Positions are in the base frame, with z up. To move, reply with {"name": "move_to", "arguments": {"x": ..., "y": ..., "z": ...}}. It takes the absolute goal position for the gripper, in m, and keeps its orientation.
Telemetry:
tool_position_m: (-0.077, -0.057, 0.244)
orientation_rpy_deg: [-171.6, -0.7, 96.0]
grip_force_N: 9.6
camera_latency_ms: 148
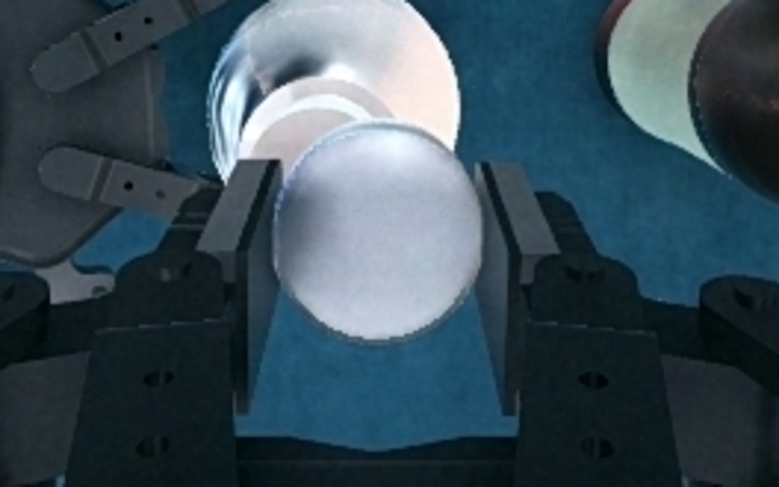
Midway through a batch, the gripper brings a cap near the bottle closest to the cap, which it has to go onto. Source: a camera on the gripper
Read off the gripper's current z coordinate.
0.244
